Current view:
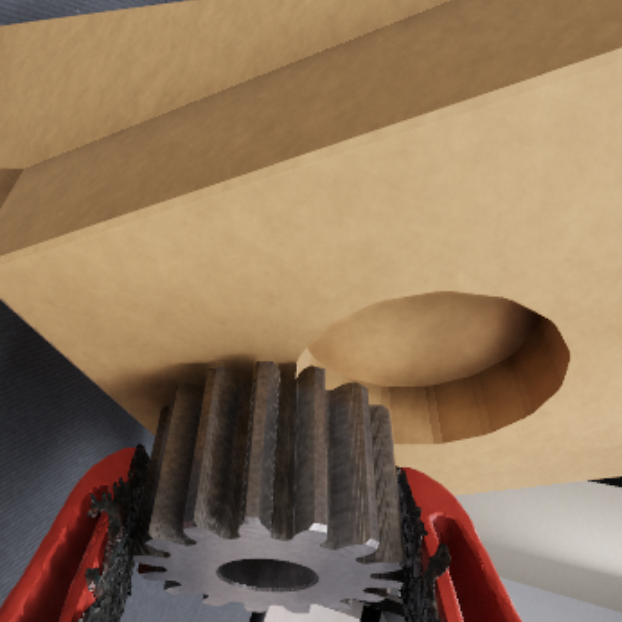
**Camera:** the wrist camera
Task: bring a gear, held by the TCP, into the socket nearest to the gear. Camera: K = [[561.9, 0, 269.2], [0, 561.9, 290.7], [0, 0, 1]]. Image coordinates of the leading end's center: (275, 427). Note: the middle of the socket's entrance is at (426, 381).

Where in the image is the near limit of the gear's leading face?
(260, 358)

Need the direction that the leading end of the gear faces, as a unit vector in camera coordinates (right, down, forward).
[0.06, -0.72, 0.69]

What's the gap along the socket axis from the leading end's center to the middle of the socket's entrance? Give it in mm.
2 mm

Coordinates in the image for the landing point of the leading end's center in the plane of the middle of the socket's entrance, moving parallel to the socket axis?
(276, 417)

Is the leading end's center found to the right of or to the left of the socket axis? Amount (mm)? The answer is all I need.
Left, 26 mm

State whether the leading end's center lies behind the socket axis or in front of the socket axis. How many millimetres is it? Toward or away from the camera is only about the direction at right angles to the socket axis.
Behind, 11 mm

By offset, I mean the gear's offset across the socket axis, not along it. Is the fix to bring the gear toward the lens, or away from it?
Toward the lens, 11 mm.
